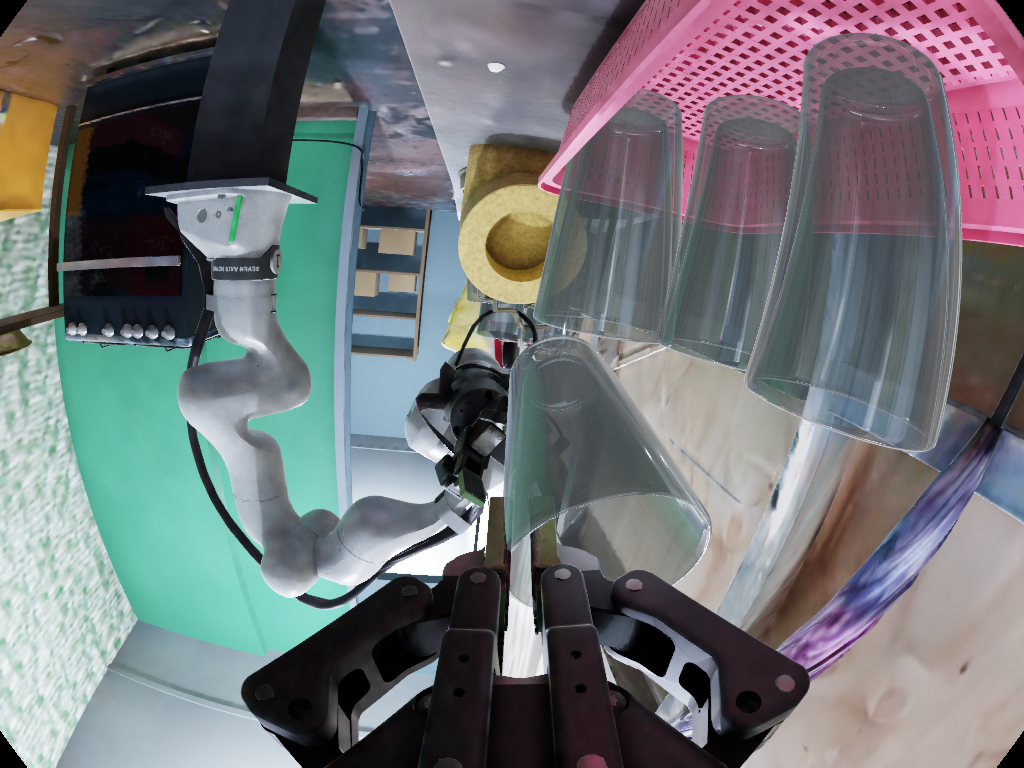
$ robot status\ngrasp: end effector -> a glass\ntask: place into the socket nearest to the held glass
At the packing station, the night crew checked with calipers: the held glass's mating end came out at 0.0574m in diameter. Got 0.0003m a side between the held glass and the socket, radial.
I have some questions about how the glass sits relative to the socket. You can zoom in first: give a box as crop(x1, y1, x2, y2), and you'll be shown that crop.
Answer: crop(380, 150, 910, 680)
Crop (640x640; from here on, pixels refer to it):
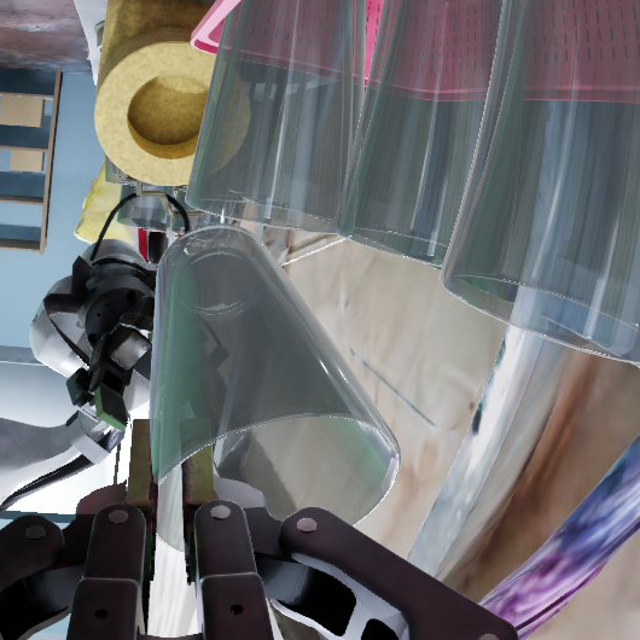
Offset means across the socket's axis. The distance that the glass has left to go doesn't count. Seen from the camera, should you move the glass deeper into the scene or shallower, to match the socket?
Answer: Shallower
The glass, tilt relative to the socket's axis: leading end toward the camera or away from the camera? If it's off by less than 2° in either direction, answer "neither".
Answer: away
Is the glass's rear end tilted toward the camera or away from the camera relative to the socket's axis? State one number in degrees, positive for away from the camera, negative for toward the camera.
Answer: -7
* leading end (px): (215, 274)
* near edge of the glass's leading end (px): (200, 224)
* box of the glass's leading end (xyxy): [156, 222, 272, 321]
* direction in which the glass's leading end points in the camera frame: [-0.06, -0.53, 0.84]
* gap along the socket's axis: 121.9 mm
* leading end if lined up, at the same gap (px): (206, 220)
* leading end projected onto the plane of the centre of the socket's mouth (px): (181, 159)
